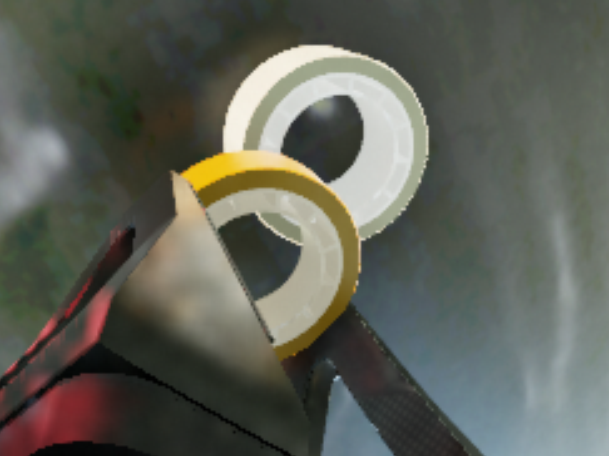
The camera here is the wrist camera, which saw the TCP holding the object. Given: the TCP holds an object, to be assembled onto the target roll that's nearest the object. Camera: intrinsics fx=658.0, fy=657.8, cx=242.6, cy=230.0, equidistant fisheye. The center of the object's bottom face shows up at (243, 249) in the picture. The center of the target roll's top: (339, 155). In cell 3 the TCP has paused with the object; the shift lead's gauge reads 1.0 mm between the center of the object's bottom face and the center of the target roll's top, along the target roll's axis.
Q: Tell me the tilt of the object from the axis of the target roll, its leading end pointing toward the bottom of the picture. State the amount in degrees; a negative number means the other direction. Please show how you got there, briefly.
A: Leading end at (243, 249)
10 mm back along its center line: (255, 269)
If it were straight, that would be at (254, 269)
The difference has a component of 0.3 px toward the bottom of the picture
At about 4.68 px/mm, that's 0.3 / 4.68 = 0.1 mm
Its rear end leans asin(0.1 / 10) = 1° that way, so its leading end points toward the top of the picture
Answer: -1
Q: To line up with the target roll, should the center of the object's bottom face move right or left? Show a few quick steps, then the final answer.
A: Leading end at (243, 249), target roll at (339, 155)
Gap along the axis ≈ 1.0 mm
Pushed straight on, it lands at (242, 247)
Its miss has a component of 94.7 px left
Scale that way ≈ 4.65 px/mm
Offset = 94.7 / 4.65 = 20.4 mm
Answer: right
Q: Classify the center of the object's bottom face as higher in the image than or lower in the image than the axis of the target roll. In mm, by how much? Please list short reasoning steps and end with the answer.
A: Leading end at (243, 249), target roll at (339, 155)
Gap along the axis ≈ 1.0 mm
Pushed straight on, it lands at (242, 247)
Its miss has a component of 85.8 px toward the bottom of the picture
Scale that way ≈ 4.57 px/mm
Offset = 85.8 / 4.57 = 18.8 mm
Answer: 18.8 mm lower
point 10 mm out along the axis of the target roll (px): (357, 168)
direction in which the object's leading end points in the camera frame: [-0.22, -0.37, 0.90]
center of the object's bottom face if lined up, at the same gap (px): (340, 156)
